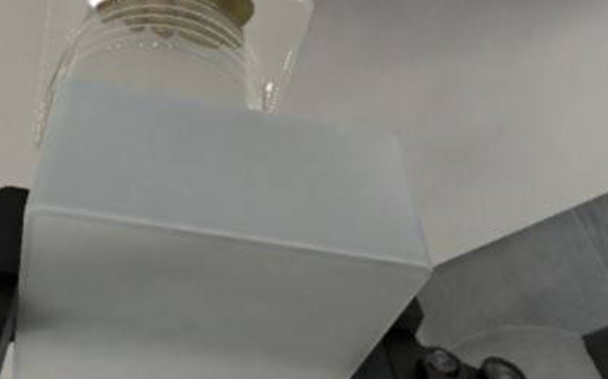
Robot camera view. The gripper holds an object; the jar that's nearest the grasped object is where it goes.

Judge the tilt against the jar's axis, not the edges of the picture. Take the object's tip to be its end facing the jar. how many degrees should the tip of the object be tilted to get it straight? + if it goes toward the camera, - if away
-10.6°
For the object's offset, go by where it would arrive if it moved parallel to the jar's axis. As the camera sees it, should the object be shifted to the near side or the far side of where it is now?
the near side
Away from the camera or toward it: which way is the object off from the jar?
away
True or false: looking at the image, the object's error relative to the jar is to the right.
True
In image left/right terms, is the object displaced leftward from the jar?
No
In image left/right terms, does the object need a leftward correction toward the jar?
Yes
